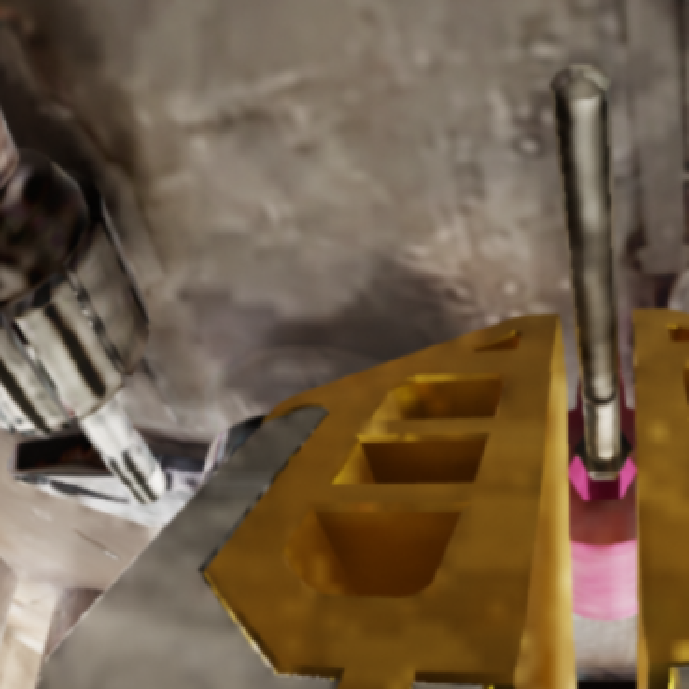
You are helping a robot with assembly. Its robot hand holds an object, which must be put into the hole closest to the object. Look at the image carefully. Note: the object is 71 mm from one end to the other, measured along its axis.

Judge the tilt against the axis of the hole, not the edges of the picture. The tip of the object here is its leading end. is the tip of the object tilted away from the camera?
yes

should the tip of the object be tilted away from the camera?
no

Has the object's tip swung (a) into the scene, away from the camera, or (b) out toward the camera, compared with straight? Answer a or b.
a
